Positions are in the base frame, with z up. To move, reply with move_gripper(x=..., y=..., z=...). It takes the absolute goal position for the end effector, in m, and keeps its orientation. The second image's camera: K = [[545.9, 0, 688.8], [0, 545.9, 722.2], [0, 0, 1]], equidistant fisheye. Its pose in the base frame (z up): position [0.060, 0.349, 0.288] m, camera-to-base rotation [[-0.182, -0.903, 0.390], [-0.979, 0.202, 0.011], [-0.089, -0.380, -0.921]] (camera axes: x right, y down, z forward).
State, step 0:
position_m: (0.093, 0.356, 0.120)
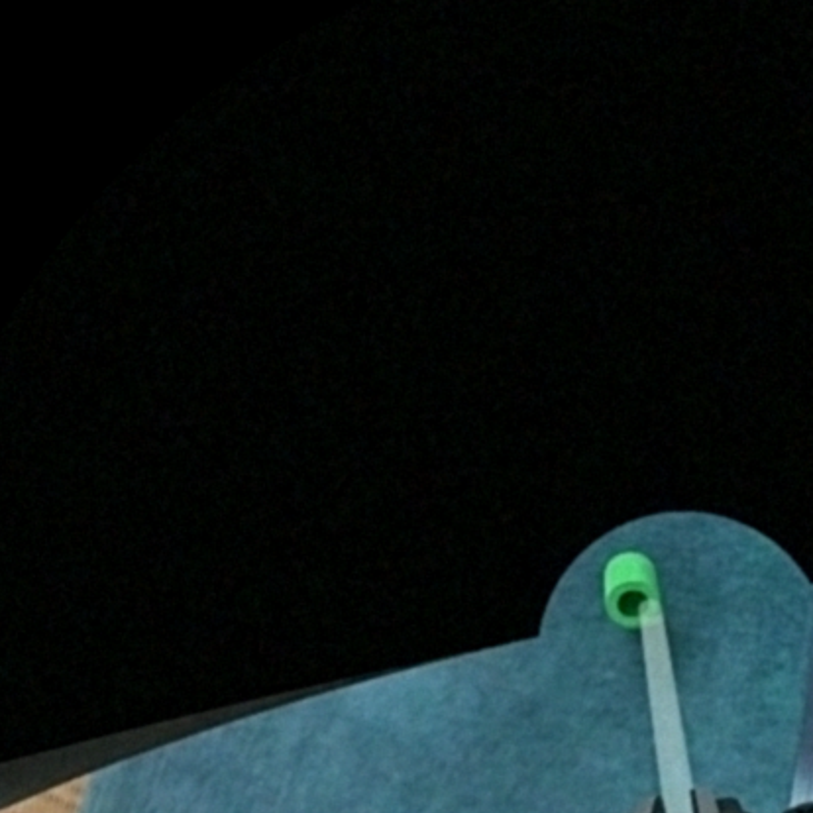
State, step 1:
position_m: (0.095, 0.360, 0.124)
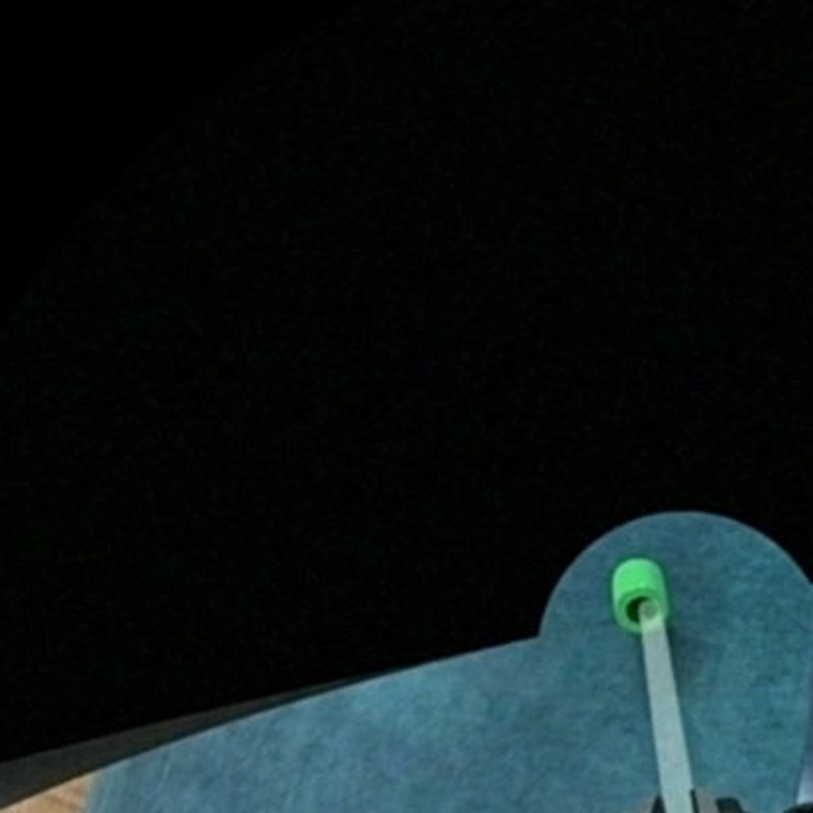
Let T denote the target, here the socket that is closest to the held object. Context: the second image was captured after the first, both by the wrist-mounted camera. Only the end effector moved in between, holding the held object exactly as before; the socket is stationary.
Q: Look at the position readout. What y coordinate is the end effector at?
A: 0.360 m
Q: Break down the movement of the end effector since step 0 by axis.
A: (0.002, 0.004, 0.004)
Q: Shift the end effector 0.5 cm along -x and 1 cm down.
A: move_gripper(x=0.090, y=0.360, z=0.114)
